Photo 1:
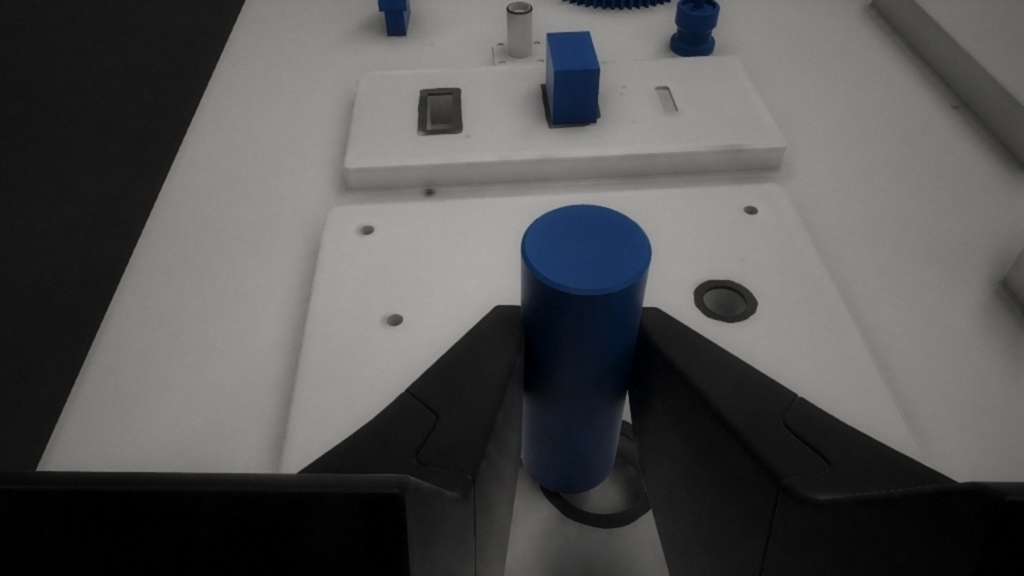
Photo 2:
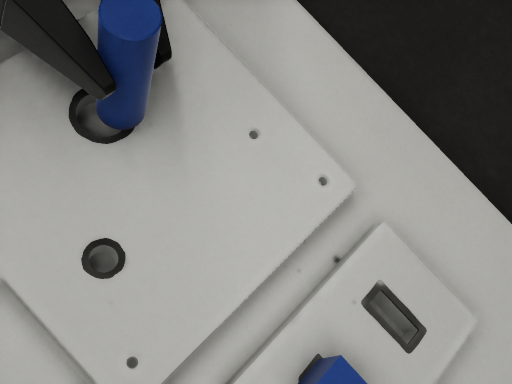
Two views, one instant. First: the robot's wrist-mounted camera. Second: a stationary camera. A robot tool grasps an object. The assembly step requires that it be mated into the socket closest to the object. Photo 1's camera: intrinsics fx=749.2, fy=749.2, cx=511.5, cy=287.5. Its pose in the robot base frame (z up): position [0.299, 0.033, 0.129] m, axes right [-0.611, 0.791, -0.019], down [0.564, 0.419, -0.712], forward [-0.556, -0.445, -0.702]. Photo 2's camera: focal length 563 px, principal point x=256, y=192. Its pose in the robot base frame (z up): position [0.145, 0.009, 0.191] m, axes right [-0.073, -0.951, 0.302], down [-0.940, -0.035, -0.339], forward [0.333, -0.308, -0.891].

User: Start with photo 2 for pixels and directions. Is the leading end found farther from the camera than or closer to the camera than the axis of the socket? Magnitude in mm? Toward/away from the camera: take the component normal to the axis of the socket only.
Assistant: 2.2 mm farther

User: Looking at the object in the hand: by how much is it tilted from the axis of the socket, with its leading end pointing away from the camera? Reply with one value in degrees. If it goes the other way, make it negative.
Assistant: -1.5

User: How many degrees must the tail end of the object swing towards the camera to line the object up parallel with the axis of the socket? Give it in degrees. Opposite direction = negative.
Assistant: +1.5
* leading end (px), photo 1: x=567, y=452
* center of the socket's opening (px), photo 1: x=600, y=468
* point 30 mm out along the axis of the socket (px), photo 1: x=613, y=354
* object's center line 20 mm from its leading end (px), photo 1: x=573, y=384
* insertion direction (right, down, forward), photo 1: [0.02, 0.71, 0.70]
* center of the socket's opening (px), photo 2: x=102, y=113
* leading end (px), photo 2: x=120, y=109
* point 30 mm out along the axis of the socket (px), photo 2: x=108, y=65
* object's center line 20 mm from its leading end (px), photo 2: x=124, y=76
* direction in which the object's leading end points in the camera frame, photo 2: [-0.27, 0.37, 0.89]
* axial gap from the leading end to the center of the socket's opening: 1.4 mm
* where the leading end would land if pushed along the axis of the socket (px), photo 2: x=120, y=111
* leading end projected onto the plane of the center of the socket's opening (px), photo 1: x=567, y=456

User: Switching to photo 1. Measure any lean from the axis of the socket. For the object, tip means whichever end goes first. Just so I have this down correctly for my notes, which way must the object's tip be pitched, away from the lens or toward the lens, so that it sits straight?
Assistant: Toward
